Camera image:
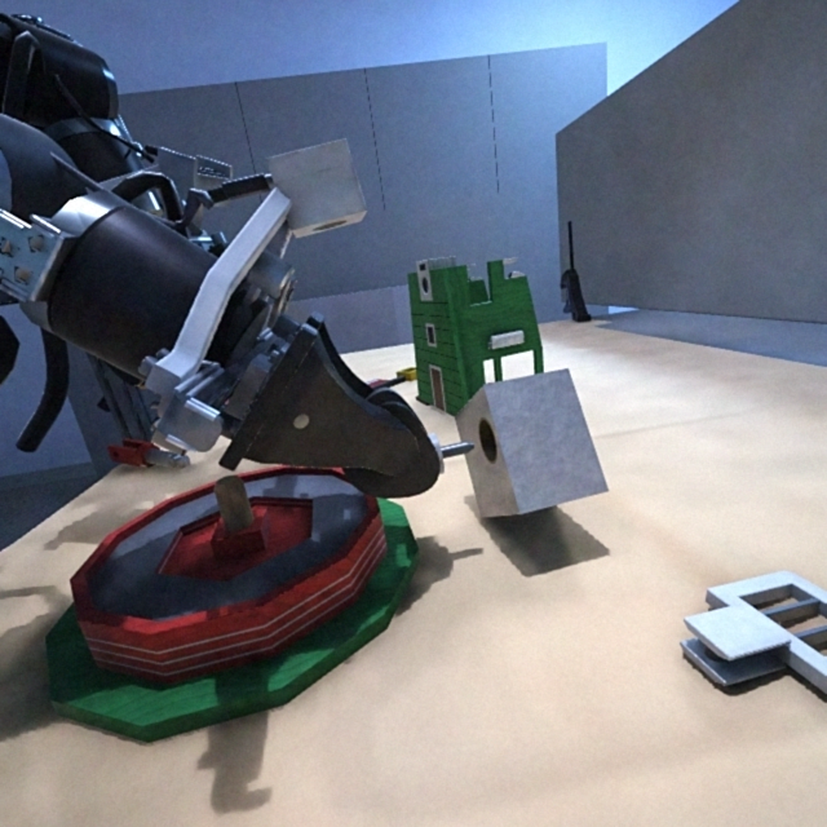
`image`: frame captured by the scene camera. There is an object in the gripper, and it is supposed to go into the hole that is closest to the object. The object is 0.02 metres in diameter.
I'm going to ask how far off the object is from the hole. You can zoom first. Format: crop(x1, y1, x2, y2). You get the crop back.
crop(400, 380, 530, 510)
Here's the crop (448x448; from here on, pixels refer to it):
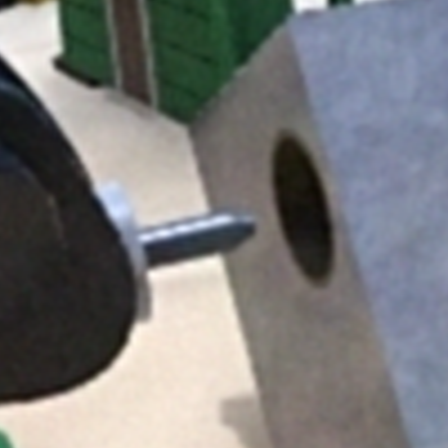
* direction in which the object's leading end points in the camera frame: [0.97, -0.21, 0.10]
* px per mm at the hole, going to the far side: 2.3
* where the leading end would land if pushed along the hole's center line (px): (308, 213)
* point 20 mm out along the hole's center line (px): (168, 238)
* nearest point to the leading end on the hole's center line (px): (247, 220)
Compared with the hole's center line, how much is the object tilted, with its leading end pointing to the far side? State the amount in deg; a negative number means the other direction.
-4.9
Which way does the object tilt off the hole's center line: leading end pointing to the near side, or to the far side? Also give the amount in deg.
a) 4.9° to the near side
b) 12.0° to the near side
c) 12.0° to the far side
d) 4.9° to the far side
a
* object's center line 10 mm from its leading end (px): (185, 241)
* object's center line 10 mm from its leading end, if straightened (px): (186, 240)
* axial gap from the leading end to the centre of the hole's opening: 8 mm
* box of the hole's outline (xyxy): [273, 137, 332, 280]
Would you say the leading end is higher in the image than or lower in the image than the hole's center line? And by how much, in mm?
lower, 1 mm
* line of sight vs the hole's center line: 70.8°
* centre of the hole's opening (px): (301, 208)
